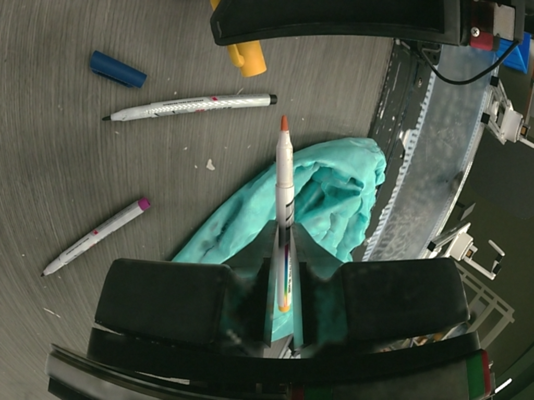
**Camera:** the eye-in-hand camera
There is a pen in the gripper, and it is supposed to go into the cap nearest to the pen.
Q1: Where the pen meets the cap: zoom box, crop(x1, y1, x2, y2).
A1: crop(200, 40, 340, 180)
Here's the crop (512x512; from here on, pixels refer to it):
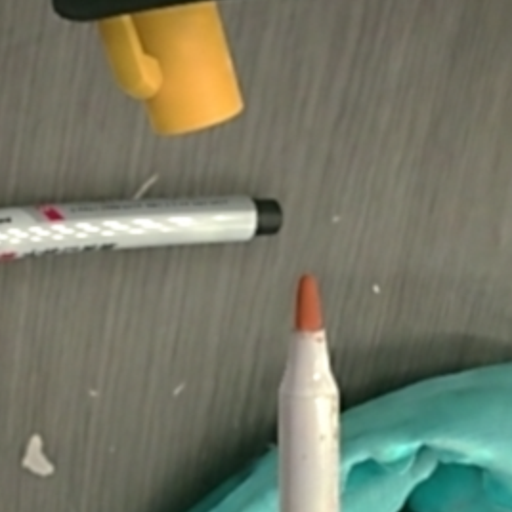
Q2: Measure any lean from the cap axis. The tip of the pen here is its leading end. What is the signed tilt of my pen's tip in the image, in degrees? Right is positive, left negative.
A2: 13°
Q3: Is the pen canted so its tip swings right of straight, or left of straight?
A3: Right
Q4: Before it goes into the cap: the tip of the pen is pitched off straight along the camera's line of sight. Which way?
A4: Away from the lens
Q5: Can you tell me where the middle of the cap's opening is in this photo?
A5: [198, 119]
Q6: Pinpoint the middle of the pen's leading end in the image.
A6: [306, 274]
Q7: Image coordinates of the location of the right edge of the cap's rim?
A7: [236, 109]
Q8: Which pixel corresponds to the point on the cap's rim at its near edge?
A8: [199, 127]
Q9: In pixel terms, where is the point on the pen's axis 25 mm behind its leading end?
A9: [308, 453]
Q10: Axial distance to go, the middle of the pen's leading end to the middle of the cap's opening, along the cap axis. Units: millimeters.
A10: 25 mm
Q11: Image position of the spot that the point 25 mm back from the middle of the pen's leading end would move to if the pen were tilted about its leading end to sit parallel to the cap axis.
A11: [343, 428]
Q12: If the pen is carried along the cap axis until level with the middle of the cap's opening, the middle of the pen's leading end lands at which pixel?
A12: [260, 98]
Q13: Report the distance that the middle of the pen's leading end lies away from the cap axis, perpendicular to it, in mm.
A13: 8 mm
